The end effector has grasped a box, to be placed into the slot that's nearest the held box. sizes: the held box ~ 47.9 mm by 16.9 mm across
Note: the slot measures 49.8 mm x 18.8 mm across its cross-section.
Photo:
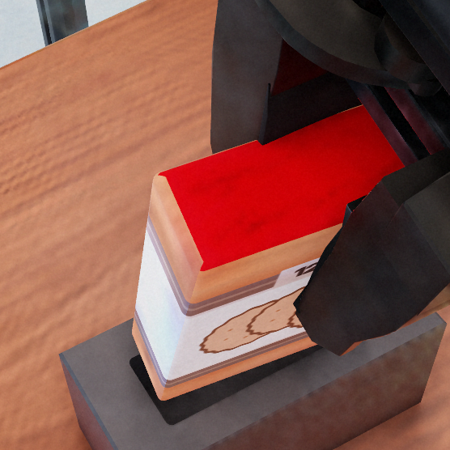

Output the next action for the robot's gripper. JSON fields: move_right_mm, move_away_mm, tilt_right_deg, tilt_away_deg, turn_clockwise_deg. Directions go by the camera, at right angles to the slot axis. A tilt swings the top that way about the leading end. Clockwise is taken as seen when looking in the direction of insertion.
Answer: {"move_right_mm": 0.0, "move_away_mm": -0.5, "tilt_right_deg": -9, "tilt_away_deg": 14, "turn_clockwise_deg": -7}
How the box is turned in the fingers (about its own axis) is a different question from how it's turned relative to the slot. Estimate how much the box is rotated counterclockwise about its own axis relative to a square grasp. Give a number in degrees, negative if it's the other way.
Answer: -6.0
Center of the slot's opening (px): [248, 341]
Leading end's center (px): [249, 329]
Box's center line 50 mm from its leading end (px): [298, 232]
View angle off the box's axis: 20.7°
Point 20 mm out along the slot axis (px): [250, 287]
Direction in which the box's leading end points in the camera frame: [-0.02, 0.33, 0.94]
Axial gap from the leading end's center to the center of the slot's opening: 0.0041 m
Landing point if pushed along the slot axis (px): [248, 339]
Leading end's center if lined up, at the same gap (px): [248, 331]
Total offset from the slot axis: 0.0005 m
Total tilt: 16.8°
